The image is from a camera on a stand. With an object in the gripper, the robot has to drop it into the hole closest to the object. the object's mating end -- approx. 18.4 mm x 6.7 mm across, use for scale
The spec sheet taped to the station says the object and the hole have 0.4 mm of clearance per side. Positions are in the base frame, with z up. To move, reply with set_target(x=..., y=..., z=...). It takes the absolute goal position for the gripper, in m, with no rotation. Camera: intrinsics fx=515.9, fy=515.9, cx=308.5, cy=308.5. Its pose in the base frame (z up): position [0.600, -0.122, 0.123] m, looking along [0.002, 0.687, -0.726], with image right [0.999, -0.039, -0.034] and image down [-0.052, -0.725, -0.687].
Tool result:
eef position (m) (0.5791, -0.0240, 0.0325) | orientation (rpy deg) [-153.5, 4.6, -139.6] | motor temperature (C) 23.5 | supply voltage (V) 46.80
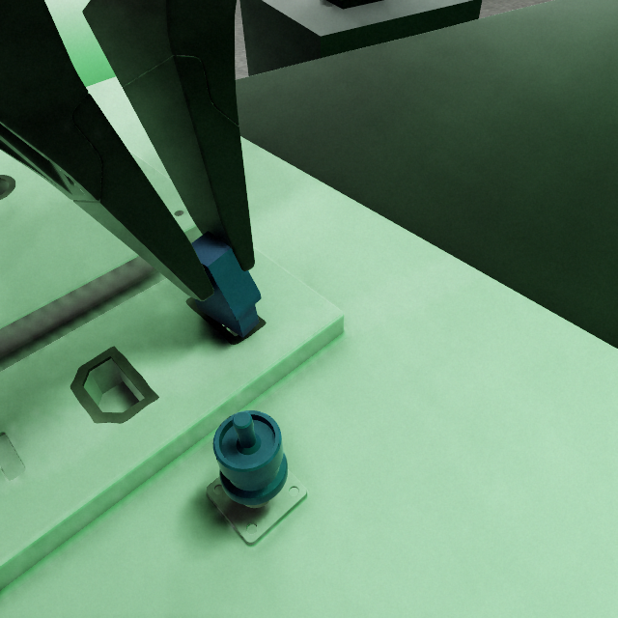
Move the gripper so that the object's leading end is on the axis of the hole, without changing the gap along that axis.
set_target(x=0.5778, y=-0.0207, z=0.0325)
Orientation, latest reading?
[-153.5, 4.6, -139.6]
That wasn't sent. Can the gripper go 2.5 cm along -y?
set_target(x=0.5791, y=-0.0490, z=0.0325)
